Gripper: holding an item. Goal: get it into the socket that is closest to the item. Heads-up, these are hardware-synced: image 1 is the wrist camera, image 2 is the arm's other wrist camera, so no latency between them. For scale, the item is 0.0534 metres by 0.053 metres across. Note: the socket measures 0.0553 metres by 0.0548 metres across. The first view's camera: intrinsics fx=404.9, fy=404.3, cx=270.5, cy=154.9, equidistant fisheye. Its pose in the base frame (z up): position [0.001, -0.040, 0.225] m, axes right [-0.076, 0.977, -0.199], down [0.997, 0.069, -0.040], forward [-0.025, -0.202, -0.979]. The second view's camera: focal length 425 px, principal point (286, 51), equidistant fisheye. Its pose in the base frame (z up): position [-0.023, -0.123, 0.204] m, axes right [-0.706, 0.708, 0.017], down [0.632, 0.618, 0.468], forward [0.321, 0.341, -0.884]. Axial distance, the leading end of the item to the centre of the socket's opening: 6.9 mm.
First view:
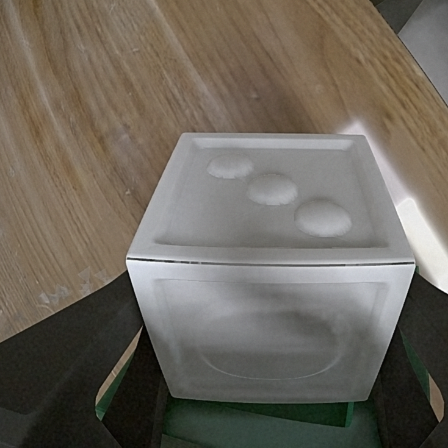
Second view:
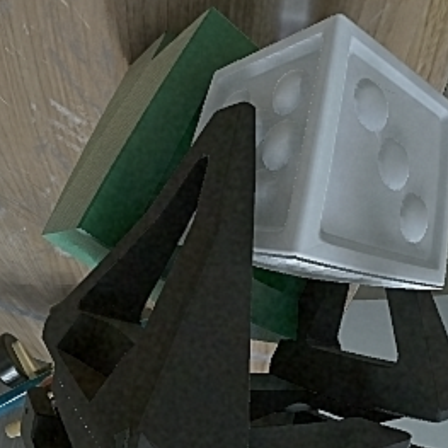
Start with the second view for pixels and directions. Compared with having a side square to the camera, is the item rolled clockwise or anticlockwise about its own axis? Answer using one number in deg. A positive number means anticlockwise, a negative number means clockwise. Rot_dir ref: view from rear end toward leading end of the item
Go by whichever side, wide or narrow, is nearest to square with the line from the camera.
-23
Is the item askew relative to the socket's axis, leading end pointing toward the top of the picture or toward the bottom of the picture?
Up
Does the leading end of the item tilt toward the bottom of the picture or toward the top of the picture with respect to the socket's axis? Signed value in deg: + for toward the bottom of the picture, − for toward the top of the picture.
-7
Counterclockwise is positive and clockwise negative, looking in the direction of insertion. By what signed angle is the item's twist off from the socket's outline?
+13°
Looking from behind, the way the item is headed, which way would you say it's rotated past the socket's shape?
Counterclockwise.
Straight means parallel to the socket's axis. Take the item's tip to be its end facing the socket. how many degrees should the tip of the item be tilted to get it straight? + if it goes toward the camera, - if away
+4°
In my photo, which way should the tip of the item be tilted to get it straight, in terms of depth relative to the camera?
Toward the camera
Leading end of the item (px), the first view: (270, 328)
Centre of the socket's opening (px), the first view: (272, 343)
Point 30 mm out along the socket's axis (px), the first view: (272, 269)
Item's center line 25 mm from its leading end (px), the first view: (271, 272)
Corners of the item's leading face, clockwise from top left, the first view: (198, 266), (346, 268), (368, 402), (170, 398)
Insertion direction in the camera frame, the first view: [0.01, 0.94, 0.35]
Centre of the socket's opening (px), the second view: (247, 184)
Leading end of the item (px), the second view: (259, 180)
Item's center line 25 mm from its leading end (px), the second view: (314, 175)
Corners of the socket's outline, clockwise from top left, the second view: (215, 75), (322, 160), (283, 293), (142, 214)
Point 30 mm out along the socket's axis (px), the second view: (312, 165)
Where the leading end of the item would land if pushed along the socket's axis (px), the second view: (246, 184)
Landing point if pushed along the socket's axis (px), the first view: (271, 343)
